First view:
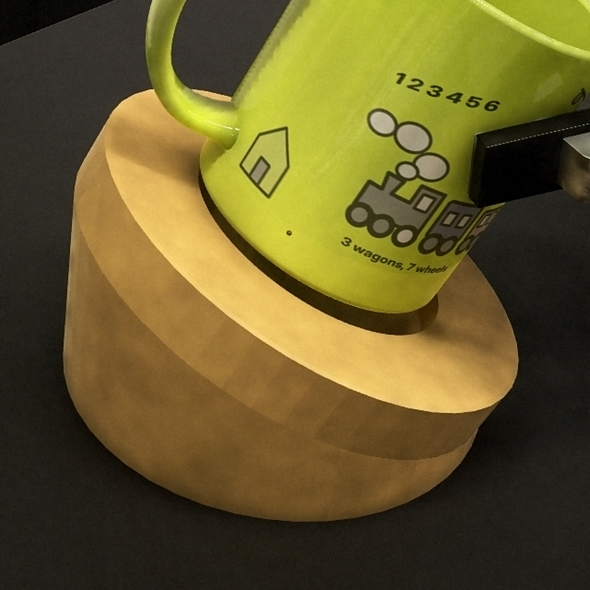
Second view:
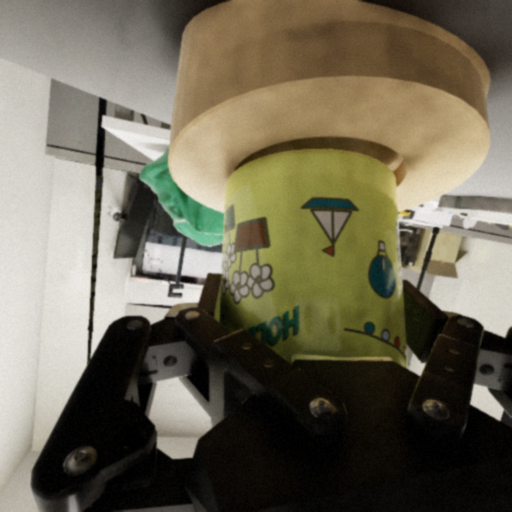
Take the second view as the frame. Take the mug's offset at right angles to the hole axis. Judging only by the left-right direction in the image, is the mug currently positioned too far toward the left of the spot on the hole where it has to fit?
Yes
